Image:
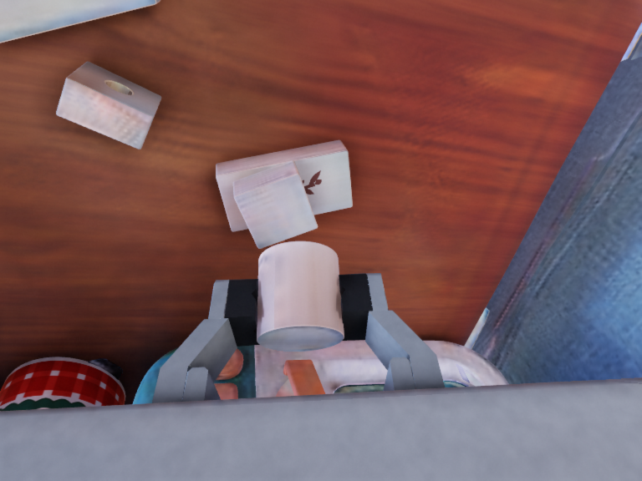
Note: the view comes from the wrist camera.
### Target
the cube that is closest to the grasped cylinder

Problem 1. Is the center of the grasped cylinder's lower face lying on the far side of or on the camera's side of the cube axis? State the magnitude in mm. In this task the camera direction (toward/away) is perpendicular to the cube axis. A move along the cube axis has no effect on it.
1 mm to the camera's side
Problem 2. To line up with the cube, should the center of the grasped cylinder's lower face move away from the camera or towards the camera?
away
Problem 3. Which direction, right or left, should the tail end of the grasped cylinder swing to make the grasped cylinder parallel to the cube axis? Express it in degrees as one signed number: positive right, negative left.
+12
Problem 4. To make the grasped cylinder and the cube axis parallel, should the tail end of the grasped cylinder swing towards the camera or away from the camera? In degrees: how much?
25° towards
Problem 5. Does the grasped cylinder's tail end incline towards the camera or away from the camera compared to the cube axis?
away
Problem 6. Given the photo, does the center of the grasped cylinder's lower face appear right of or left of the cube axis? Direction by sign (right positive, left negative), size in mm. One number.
+3
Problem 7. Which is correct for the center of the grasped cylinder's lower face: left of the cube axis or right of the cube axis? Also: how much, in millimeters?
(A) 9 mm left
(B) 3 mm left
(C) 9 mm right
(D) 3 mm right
D
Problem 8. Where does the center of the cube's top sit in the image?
[277, 213]
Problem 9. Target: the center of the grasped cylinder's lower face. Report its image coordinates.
[298, 260]
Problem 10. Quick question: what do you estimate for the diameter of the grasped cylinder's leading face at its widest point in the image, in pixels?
79
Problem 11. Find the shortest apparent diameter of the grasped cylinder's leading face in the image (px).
36
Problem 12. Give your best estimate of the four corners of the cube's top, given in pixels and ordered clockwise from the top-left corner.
[232, 196], [299, 172], [319, 228], [258, 250]
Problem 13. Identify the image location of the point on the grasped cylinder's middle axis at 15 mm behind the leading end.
[299, 298]
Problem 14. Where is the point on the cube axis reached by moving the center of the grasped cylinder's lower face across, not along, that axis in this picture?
[290, 264]
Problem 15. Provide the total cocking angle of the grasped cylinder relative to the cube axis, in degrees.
28
